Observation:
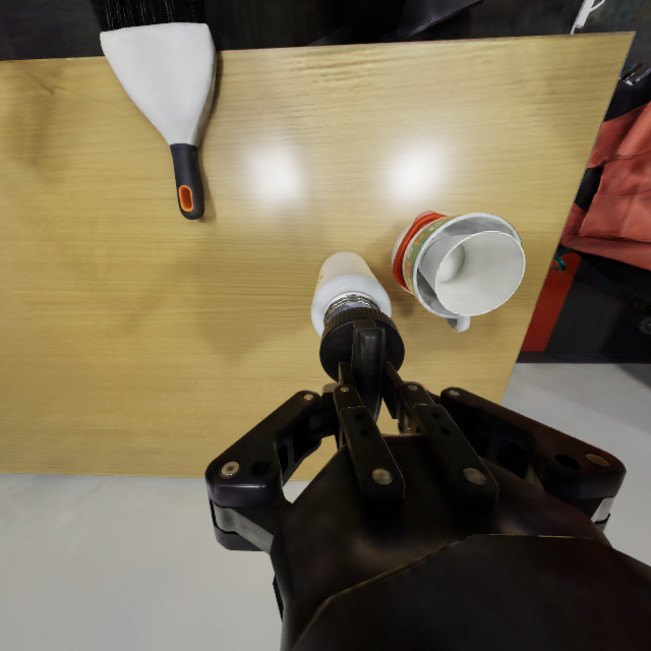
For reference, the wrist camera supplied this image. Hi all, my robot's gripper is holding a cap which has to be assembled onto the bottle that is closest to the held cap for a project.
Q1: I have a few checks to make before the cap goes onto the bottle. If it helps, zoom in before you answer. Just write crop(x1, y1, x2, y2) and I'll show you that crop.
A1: crop(270, 280, 430, 440)
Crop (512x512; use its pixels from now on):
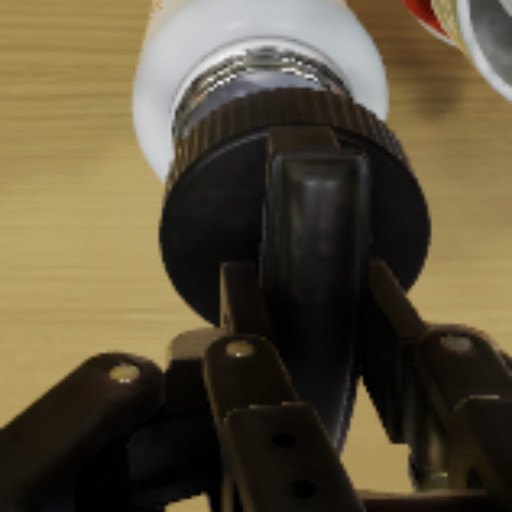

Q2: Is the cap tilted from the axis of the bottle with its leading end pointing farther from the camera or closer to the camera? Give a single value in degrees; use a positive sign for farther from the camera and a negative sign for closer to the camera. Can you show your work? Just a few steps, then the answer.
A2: Leading end at [286, 197]
50 mm back along its center line: [303, 318]
If it were straight, that would be at [308, 305]
The difference has a component of 11.9 px farther from the camera
At about 3.77 px/mm, that's 11.9 / 3.77 = 3.2 mm
Its back end leans asin(3.2 / 50) = 4° that way, so its leading end points closer to the camera
=> -4

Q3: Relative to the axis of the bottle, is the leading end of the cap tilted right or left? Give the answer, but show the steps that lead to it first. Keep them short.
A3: Leading end at [286, 197]
50 mm back along its center line: [303, 318]
If it were straight, that would be at [308, 305]
The difference has a component of 6.3 px left
At about 4.62 px/mm, that's 6.3 / 4.62 = 1.4 mm
Its back end leans asin(1.4 / 50) = 2° that way, so its leading end points right
=> right
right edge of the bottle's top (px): [363, 138]
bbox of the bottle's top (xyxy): [173, 66, 361, 235]
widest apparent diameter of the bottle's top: 189 px
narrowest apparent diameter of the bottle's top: 169 px
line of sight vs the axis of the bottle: 25°
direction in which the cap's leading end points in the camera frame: [0.05, -0.47, 0.88]
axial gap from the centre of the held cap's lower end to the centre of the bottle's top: 28.6 mm
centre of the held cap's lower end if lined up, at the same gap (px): [275, 198]
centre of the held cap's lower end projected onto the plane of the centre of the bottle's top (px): [278, 154]
